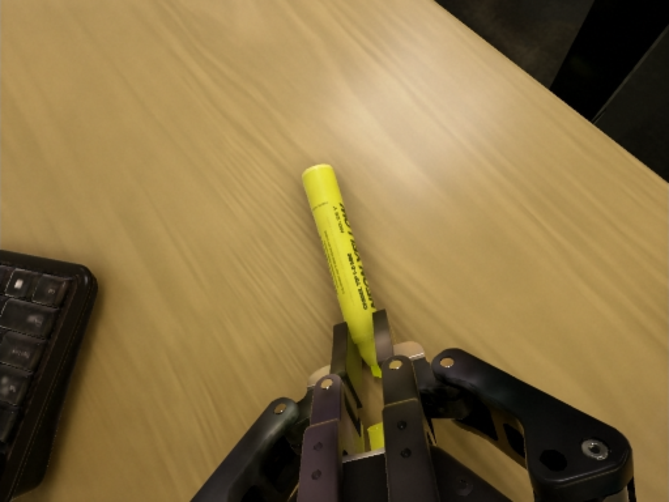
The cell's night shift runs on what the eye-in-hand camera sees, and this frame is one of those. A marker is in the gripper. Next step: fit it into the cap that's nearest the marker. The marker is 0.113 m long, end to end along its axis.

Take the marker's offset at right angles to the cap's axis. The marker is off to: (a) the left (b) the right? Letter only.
b
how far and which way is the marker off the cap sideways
5.4 mm right
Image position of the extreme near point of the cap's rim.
(383, 428)
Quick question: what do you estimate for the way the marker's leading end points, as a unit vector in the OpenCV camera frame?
[0.28, 0.94, -0.20]
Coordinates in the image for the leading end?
(381, 378)
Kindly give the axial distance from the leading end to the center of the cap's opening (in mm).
19.9 mm
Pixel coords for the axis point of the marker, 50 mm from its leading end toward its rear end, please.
(351, 280)
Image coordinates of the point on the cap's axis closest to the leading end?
(370, 382)
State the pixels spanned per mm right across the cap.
2.1
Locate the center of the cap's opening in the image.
(382, 425)
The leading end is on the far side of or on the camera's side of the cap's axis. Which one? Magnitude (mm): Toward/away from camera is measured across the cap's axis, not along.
Unclear from this view: somewhere between 6.0 mm to the camera's side and 7.0 mm to the far side. A closer look or another angle would help.
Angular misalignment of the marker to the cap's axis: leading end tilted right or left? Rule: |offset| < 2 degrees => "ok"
ok
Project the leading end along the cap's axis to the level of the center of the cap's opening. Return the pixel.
(393, 421)
